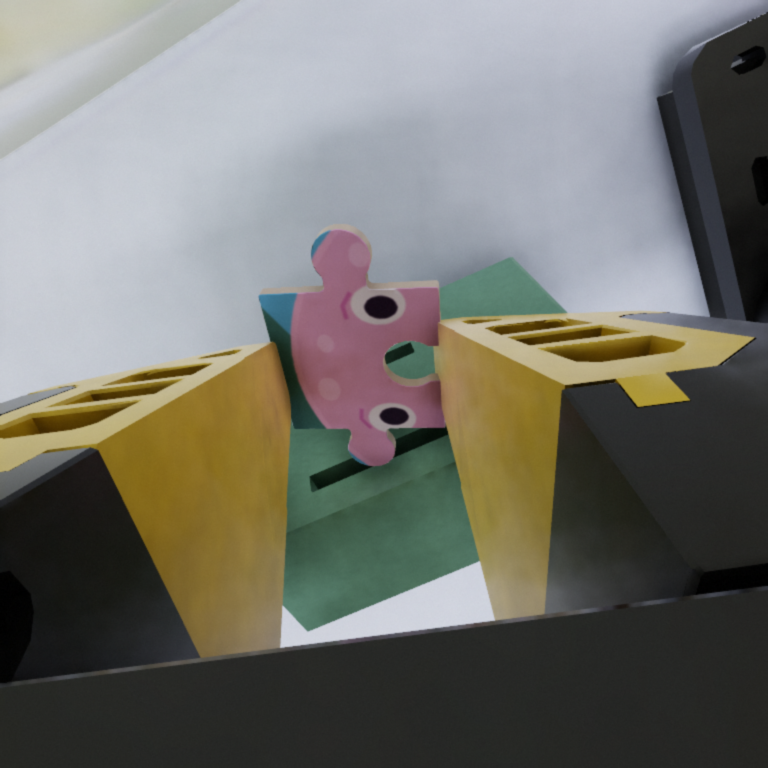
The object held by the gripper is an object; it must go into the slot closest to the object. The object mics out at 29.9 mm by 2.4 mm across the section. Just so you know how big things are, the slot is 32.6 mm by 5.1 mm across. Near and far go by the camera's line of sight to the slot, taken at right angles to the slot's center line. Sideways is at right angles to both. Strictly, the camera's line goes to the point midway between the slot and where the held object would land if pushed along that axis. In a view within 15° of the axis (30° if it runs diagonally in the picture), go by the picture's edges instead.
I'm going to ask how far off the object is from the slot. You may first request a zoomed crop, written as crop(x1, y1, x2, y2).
crop(130, 180, 570, 620)
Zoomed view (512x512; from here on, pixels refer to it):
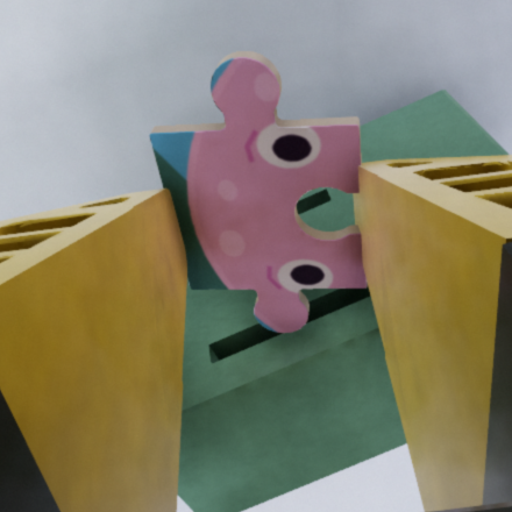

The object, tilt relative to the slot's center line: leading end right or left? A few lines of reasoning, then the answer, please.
Leading end at (284, 329)
50 mm back along its center line: (241, 59)
If it were straight, that would be at (147, 86)
The difference has a component of 94.7 px right
At about 7.57 px/mm, that's 94.7 / 7.57 = 12.5 mm
Its tail end leans asin(12.5 / 50) = 14° that way, so its leading end points left
Answer: left

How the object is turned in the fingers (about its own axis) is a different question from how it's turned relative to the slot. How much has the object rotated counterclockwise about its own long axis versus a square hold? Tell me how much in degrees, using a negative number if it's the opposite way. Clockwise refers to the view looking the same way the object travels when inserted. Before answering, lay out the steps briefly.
Across its leading end, its midline runs from (265, 329) to (303, 329)
Square in the fingers, that would run from (265, 331) to (303, 326)
So it's rolled about 10° clockwise
Answer: -10

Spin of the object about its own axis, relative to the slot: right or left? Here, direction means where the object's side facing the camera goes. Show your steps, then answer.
Across its leading end, its midline runs from (265, 329) to (303, 329)
Matched to the slot, that would run from (265, 333) to (303, 325)
So it's rolled about 17° left
Answer: left

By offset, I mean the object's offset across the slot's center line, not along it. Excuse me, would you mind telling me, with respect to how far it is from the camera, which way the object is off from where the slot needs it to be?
Too near the camera
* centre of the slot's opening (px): (289, 320)
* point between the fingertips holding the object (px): (266, 213)
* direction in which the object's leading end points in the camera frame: [0.10, 0.79, 0.60]
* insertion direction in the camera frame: [0.35, 0.72, 0.59]
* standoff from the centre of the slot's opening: 2.5 mm
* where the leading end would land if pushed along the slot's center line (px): (289, 337)
